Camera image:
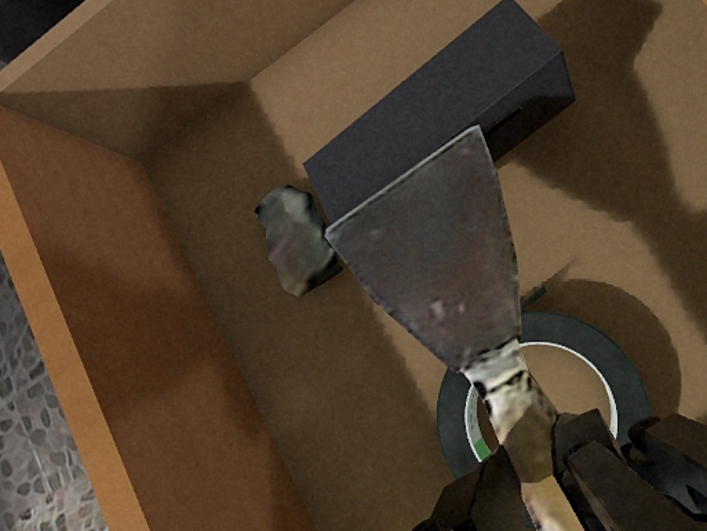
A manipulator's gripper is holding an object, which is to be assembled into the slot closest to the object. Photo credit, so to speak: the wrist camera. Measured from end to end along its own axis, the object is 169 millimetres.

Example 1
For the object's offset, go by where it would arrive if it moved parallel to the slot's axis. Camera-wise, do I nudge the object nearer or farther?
farther

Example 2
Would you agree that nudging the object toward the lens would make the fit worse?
Yes

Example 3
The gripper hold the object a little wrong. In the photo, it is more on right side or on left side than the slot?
Left side

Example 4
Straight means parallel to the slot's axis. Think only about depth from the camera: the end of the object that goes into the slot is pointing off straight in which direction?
Toward the camera
